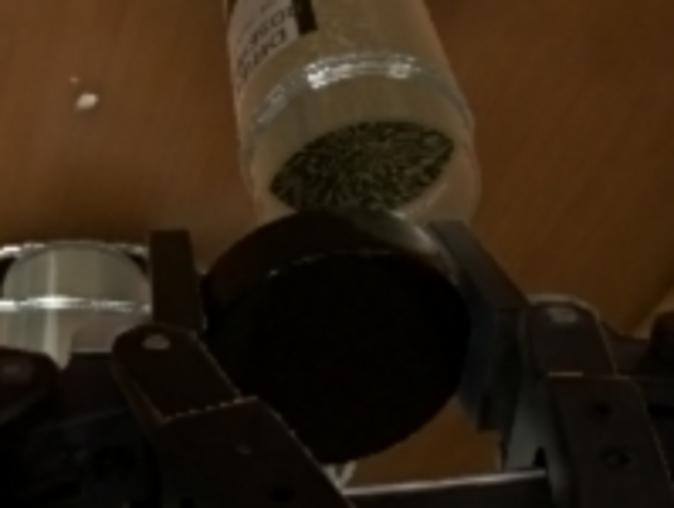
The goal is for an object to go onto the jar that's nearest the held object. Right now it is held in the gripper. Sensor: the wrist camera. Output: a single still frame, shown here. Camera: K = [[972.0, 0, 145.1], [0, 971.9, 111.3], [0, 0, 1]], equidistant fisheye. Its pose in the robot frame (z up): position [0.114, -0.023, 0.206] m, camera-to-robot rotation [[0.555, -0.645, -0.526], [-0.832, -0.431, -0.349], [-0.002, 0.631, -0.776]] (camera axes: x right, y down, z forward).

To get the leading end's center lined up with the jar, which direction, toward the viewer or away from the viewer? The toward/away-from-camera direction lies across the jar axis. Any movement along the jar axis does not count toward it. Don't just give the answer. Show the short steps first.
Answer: Leading end at [322, 321], jar at [370, 203]
Gap along the axis ≈ 18.0 mm
Pushed straight on, it lands at [309, 241]
Its miss has a component of 24.7 px away from the viewer
Scale that way ≈ 3.92 px/mm
Offset = 24.7 / 3.92 = 6.3 mm
Final answer: Toward
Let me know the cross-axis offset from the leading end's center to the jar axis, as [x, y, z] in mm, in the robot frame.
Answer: [13.0, -2.9, 0.0]
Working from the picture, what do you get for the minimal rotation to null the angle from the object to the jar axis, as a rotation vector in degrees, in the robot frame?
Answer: [5, -13, 0]
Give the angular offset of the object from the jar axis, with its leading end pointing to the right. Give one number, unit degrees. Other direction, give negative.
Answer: -6
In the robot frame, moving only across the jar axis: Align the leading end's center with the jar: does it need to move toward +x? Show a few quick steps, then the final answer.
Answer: Move to the right ≈ 11.8 mm, along [0.76, -0.65, 0.00]
Move away from the viewer ≈ -6.3 mm, along [-0.65, -0.76, 0.00]
x: 11.8 × 0.76 + -6.3 × -0.65 = 13.1 mm
Final answer: Yes
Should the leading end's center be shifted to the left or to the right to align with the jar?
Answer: Right
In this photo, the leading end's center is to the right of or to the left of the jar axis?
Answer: Left
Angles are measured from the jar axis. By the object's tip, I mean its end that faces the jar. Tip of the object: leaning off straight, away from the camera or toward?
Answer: Away
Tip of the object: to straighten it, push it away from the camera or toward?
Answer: Toward
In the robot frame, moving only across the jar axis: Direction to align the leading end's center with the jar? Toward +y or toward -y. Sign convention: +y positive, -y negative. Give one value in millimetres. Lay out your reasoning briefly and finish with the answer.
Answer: Move to the right ≈ 11.8 mm, along [0.76, -0.65, 0.00]
Move away from the viewer ≈ -6.3 mm, along [-0.65, -0.76, 0.00]
y: 11.8 × -0.65 + -6.3 × -0.76 = -2.9 mm
Final answer: -2.9
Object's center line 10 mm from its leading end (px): [334, 360]
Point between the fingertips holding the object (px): [305, 273]
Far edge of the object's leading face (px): [344, 412]
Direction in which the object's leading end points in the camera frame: [-0.05, -0.44, 0.90]
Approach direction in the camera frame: [0.00, -0.63, 0.78]
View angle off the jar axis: 46 degrees
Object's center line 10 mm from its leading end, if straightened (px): [329, 370]
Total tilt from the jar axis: 14 degrees
